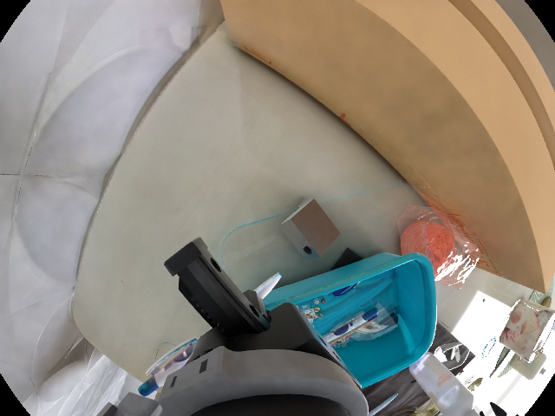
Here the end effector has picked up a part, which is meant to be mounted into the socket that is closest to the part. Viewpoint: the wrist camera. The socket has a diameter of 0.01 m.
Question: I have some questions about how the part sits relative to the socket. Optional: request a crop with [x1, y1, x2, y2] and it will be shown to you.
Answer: [230, 200, 330, 300]
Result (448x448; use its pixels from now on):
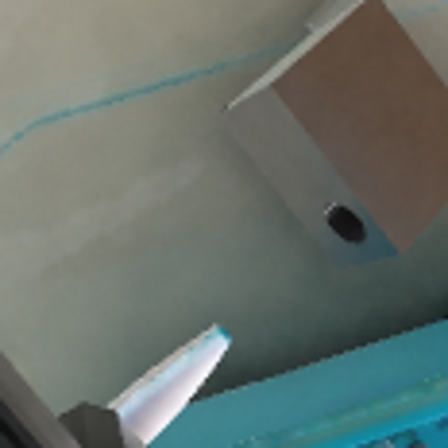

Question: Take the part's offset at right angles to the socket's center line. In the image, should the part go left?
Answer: No

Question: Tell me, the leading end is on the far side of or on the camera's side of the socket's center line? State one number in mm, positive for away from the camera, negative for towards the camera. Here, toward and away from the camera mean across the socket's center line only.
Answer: -3.3

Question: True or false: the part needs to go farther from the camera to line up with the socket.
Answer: True

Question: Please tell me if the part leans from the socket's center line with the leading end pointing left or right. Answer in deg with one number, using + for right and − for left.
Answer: 0.3

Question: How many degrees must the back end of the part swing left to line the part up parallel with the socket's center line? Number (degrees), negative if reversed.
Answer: -0.3
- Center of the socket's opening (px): x=344, y=223
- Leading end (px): x=225, y=331
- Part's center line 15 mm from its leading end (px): x=163, y=390
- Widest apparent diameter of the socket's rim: 52 px
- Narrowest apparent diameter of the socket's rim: 27 px
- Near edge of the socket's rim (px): x=354, y=213
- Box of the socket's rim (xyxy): [324, 202, 365, 243]
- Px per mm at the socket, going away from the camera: 2.7
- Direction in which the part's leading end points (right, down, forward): [0.68, -0.54, 0.50]
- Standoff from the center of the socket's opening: 33.5 mm
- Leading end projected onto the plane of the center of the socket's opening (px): x=344, y=210
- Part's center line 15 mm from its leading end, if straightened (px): x=164, y=390
